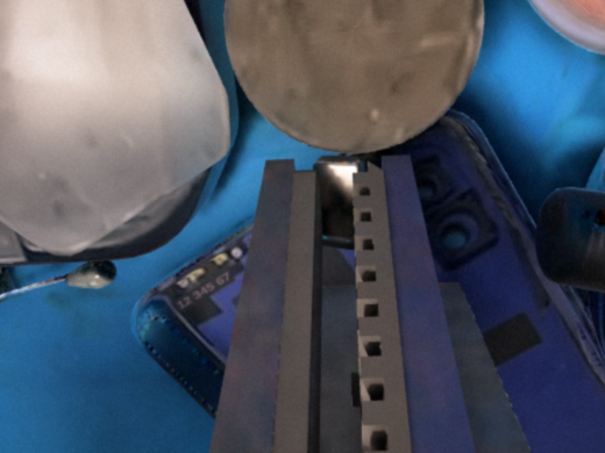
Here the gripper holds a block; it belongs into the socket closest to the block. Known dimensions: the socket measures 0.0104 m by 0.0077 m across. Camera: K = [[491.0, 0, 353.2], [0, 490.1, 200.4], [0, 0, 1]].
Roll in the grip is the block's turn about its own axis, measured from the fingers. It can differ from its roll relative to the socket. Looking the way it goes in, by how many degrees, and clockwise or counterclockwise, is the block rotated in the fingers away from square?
It's rotated 13° clockwise away from square.
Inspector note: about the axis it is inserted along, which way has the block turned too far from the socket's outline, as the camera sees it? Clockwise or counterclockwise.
clockwise
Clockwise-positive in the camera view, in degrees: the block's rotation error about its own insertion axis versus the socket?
13°
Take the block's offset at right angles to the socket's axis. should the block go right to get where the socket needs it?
yes
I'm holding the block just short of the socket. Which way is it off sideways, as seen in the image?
Left.
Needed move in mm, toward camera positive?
1.4 mm
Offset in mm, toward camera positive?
-1.4 mm
